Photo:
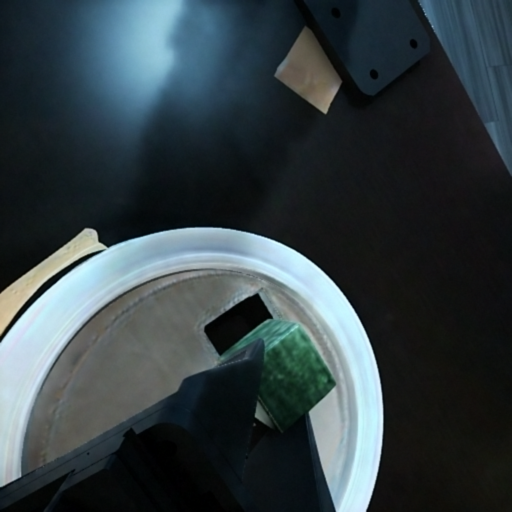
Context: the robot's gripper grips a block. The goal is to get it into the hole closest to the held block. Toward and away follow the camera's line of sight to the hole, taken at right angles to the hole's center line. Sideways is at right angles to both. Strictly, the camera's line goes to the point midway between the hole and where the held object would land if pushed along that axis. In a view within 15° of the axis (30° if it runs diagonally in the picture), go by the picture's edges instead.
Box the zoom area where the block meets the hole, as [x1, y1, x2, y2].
[90, 240, 320, 470]
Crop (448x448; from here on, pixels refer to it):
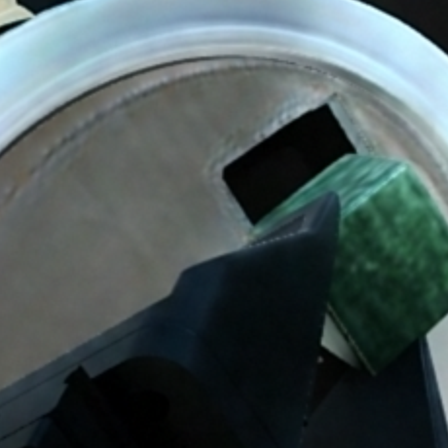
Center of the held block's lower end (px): (332, 245)
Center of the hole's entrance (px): (317, 193)
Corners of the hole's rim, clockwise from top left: (217, 171), (334, 88), (408, 213), (299, 302)
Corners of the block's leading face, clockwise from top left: (242, 231), (347, 150), (414, 257), (316, 343)
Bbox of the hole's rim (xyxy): [217, 88, 408, 302]
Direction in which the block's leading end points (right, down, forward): [-0.38, 0.09, 0.92]
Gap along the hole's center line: 0.0130 m
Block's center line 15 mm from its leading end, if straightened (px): (361, 257)
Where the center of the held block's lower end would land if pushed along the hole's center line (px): (309, 235)
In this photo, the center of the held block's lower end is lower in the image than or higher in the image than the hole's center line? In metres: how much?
0.0098 m lower
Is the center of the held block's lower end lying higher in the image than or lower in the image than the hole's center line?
Lower
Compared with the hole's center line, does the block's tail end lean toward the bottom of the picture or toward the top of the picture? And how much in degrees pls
1° up
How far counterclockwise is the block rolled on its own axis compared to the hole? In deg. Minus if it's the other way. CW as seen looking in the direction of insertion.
1
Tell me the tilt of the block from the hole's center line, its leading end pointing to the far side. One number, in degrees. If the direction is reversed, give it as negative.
1
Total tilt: 1°
